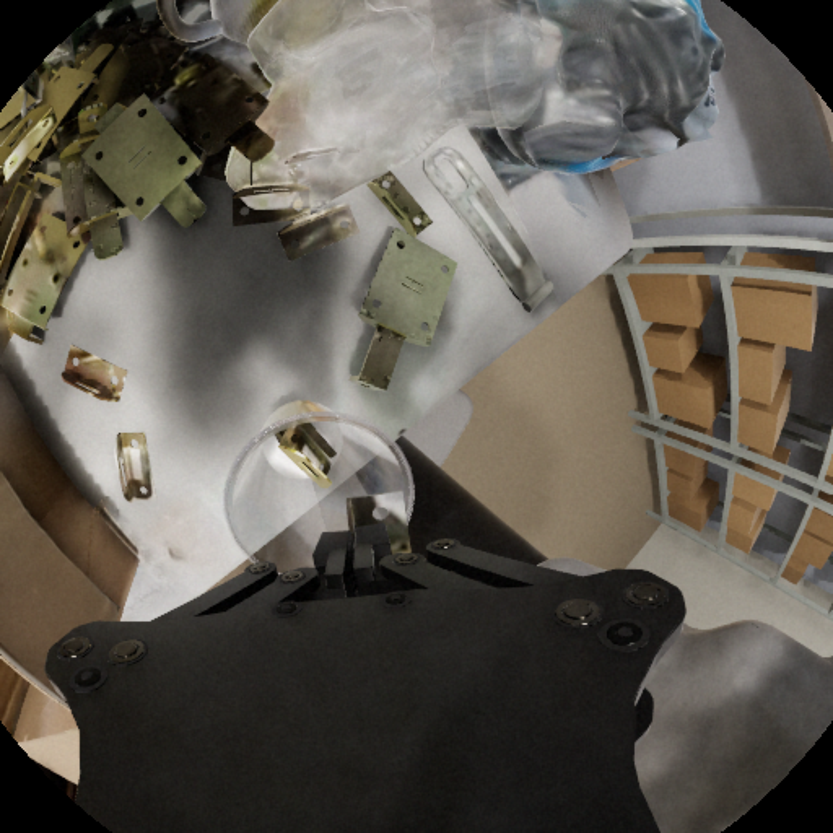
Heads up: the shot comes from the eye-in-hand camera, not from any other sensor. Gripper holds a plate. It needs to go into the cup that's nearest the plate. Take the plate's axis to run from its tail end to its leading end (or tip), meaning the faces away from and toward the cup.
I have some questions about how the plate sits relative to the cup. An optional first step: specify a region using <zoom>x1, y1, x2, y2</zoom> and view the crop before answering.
<zoom>210, 310, 630, 730</zoom>
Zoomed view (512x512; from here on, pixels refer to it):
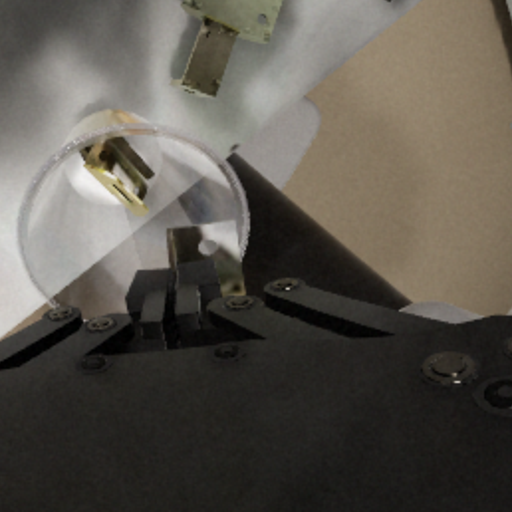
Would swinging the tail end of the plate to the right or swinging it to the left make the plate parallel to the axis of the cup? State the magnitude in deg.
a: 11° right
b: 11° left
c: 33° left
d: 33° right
a
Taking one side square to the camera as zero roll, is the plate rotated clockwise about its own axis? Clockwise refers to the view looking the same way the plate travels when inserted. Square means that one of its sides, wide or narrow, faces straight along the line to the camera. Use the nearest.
No
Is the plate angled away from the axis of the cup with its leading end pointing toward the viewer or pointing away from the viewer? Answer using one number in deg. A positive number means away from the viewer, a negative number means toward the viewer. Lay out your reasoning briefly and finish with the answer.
Leading end at (212, 295)
10 mm back along its center line: (215, 315)
If it were straight, that would be at (226, 319)
The difference has a component of 6.6 px toward the viewer
At about 3.01 px/mm, that's 6.6 / 3.01 = 2.2 mm
Its tail end leans asin(2.2 / 10) = 13° that way, so its leading end points away from the viewer
Answer: 13
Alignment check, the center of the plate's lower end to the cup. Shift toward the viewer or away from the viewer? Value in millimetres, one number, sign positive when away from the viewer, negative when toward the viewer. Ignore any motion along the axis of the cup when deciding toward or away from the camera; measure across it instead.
-8.5
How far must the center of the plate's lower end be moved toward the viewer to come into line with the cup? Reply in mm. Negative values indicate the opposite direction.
8.5
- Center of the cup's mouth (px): (137, 241)
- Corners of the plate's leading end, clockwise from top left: (166, 227), (234, 218), (253, 351), (194, 360)
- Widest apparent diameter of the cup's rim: 219 px
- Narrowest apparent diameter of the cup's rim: 192 px
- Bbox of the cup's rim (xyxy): [25, 133, 242, 327]
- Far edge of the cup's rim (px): (174, 318)
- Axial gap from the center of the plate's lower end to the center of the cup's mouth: 25.0 mm
